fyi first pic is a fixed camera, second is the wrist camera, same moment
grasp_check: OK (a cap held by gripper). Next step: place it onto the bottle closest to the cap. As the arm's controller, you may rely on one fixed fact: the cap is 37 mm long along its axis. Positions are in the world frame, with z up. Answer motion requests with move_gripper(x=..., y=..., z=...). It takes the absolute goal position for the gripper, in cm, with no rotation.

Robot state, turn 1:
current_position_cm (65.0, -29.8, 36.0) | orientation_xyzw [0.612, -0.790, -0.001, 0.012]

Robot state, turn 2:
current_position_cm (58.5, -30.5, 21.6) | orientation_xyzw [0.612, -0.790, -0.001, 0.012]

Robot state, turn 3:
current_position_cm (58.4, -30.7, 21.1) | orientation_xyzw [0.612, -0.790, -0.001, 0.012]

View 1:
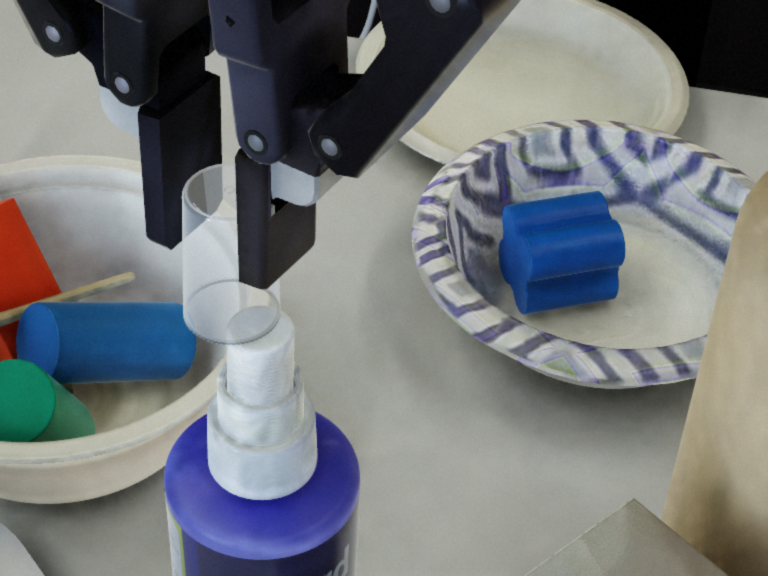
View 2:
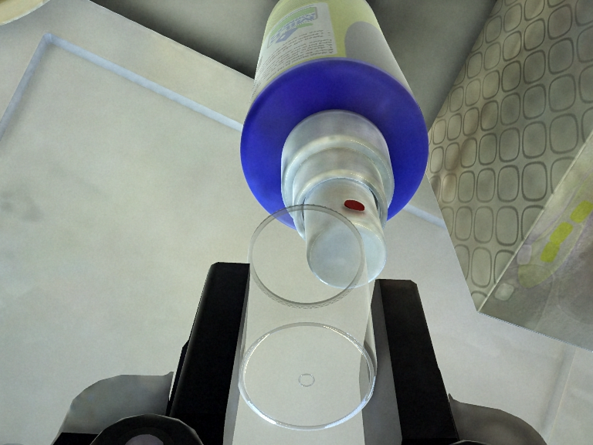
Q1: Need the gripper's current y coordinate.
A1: -30.7

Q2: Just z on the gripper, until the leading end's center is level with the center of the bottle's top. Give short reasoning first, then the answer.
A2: Now at (58.4, -30.7, 21.1)
Move by (0.0, 0.0, -0.1)
x: 58.4 + 0.0 = 58.4
y: -30.7 + 0.0 = -30.7
z: 21.1 - 0.1 = 21.0
So: move_gripper(x=58.4, y=-30.7, z=21.0)

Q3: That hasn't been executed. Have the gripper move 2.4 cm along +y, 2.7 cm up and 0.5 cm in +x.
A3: move_gripper(x=58.9, y=-28.3, z=23.8)

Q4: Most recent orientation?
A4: [0.612, -0.790, -0.001, 0.012]
